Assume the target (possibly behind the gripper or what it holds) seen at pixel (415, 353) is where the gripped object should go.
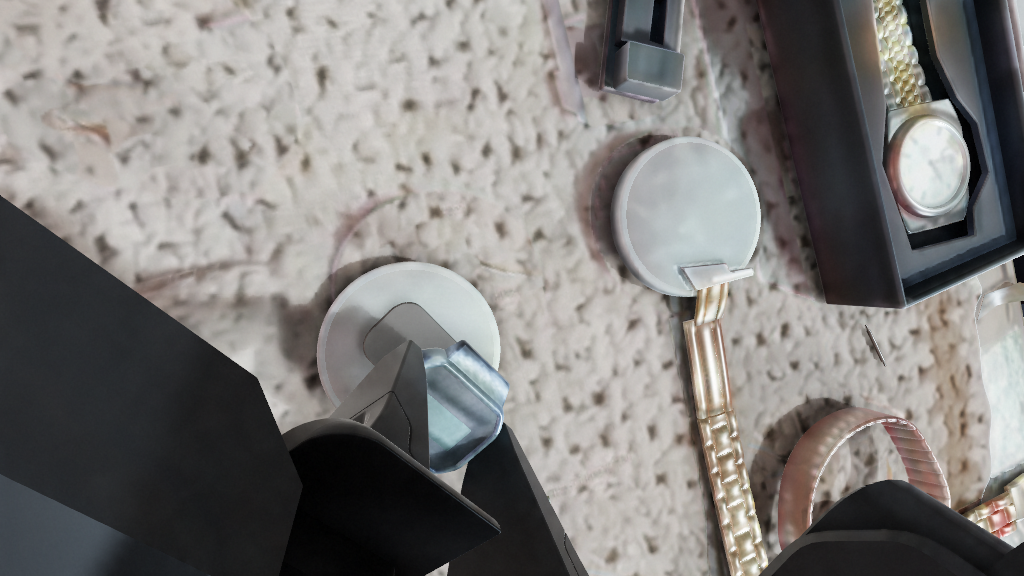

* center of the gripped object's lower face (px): [434, 404]
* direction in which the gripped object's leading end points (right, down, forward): [-0.28, -0.39, 0.88]

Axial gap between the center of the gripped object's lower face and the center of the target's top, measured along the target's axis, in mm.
Hard to tell when looking along the axis: probably 16 to 35 mm. A side view would help.
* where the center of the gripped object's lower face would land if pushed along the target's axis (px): [426, 389]
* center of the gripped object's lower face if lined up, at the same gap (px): [422, 363]

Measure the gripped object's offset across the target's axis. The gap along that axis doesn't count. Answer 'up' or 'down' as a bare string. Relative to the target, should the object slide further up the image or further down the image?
up

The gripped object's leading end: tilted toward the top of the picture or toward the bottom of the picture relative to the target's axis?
up

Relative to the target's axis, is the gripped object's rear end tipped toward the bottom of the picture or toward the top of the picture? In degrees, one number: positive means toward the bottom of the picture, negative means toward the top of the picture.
+22

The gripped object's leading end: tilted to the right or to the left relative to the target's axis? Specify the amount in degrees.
left, 2°

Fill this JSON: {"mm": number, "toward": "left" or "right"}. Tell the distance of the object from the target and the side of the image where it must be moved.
{"mm": 3.1, "toward": "left"}

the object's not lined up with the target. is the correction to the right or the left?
to the left
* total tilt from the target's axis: 22°
